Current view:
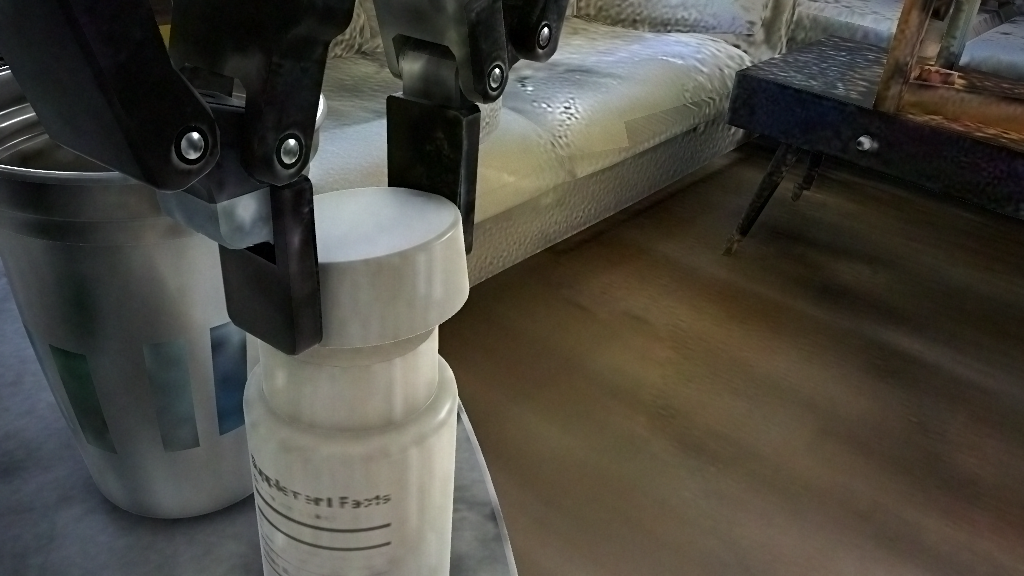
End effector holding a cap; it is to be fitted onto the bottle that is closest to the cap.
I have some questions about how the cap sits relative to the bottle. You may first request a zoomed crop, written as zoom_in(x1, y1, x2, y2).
zoom_in(150, 120, 600, 570)
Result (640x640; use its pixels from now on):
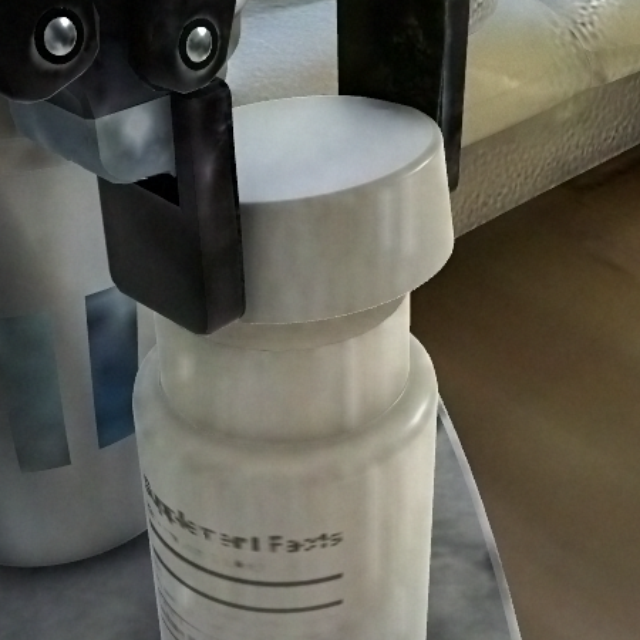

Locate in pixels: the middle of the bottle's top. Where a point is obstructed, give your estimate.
(282, 274)

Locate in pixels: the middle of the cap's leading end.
(308, 253)

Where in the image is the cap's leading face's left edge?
(158, 274)

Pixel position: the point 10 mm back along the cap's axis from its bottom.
(298, 195)

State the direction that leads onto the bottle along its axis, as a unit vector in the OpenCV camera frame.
[-0.07, 0.85, 0.52]

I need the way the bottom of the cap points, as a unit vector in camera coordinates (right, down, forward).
[0.07, 0.90, 0.43]

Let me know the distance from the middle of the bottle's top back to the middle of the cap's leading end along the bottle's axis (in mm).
6

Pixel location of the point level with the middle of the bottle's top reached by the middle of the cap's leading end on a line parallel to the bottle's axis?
(308, 287)

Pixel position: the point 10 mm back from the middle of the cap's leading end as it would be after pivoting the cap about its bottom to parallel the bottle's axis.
(307, 198)

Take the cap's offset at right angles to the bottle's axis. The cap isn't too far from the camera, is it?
No, it isn't.

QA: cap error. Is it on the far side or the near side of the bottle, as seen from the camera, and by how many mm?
Near side, 4 mm

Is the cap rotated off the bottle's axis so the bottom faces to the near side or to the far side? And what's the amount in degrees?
7° to the near side

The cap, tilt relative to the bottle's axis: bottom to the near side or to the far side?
Near side

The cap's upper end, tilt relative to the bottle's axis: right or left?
Left

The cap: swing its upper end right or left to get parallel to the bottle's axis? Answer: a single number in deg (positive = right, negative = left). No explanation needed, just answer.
+7

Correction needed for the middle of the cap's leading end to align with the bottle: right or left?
Left

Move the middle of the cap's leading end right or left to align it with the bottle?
Left
